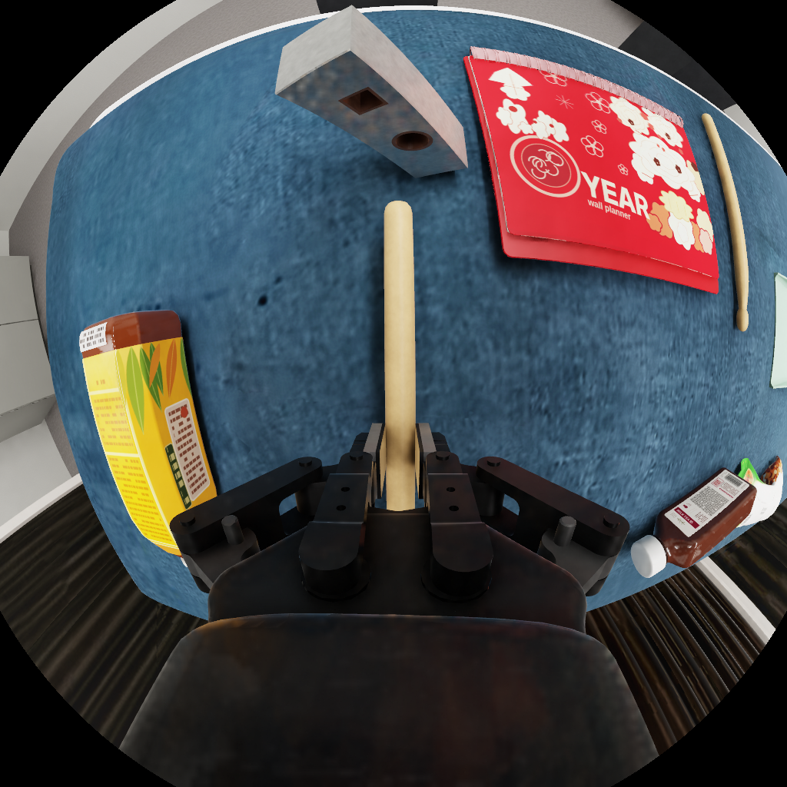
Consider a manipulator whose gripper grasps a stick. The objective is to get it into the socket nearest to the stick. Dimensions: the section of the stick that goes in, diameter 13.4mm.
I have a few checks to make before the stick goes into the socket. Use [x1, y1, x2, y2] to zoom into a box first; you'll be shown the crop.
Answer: [300, 60, 540, 300]
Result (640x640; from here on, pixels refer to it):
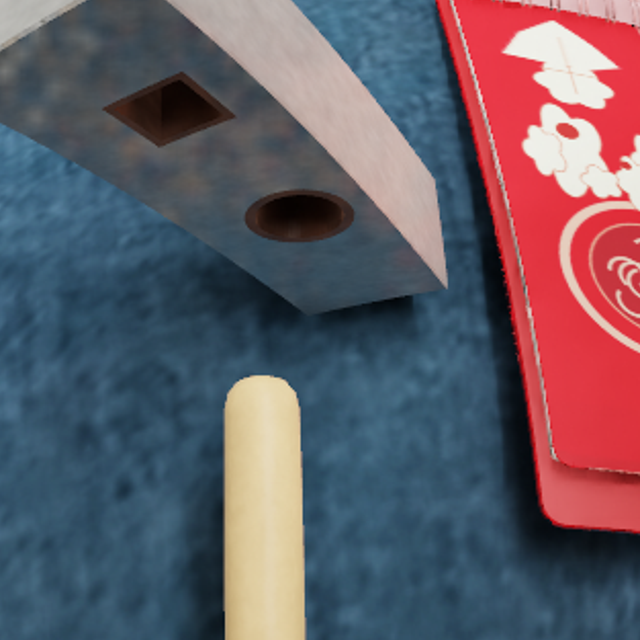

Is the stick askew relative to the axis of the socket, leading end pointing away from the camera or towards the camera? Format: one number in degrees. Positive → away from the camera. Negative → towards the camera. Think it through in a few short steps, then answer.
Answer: Leading end at x=261, y=379
30 mm back along its center line: x=263, y=537
If it were straight, that would be at x=268, y=537
The difference has a component of 0.2 px towards the camera
At about 1.01 px/mm, that's 0.2 / 1.01 = 0.2 mm
Its rear end leans asin(0.2 / 30) = 0° that way
So: 0

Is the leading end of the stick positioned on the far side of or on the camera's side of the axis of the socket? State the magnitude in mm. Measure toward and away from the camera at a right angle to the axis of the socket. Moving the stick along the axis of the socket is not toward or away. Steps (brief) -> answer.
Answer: Leading end at x=261, y=379, socket at x=299, y=217
Gap along the axis ≈ 30.1 mm
Pushed straight in, it lands at x=254, y=240
Its miss has a component of 21.6 px away from the camera
Scale that way ≈ 2.63 px/mm
Offset = 21.6 / 2.63 = 8.2 mm
So: 8.2 mm to the far side

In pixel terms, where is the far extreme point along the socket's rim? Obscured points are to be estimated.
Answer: x=299, y=237

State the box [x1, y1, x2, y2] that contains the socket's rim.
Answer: [254, 195, 343, 237]

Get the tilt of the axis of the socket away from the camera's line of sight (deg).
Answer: 58

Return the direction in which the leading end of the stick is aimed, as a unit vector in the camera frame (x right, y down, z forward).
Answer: [-0.01, -0.97, -0.24]

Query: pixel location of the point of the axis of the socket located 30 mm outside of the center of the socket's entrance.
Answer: x=308, y=360
